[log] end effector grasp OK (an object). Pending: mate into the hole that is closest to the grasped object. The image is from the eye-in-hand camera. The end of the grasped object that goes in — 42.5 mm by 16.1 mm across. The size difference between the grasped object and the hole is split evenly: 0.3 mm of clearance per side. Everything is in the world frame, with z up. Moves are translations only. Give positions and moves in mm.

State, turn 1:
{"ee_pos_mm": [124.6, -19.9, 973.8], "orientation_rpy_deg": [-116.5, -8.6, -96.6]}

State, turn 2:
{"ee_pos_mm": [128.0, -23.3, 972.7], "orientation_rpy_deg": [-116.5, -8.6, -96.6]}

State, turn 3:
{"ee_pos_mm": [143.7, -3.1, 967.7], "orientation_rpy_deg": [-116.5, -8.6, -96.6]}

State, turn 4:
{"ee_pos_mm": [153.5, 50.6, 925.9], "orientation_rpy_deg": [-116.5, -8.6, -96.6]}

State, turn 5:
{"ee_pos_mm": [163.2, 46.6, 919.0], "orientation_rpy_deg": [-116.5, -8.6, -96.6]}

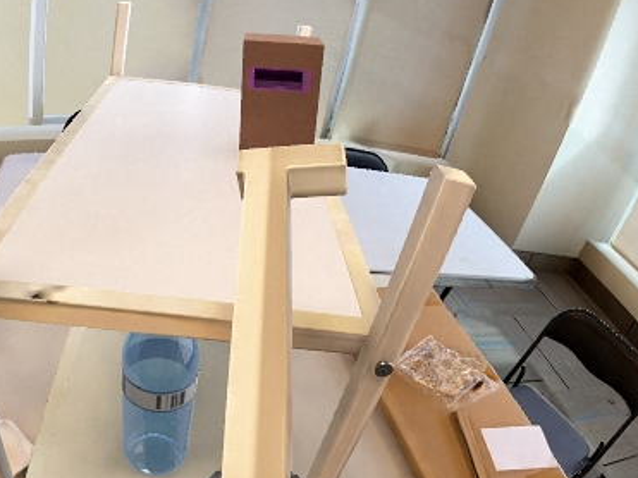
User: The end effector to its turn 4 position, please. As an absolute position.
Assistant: [153.5, 50.6, 925.9]
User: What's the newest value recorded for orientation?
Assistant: [-116.5, -8.6, -96.6]
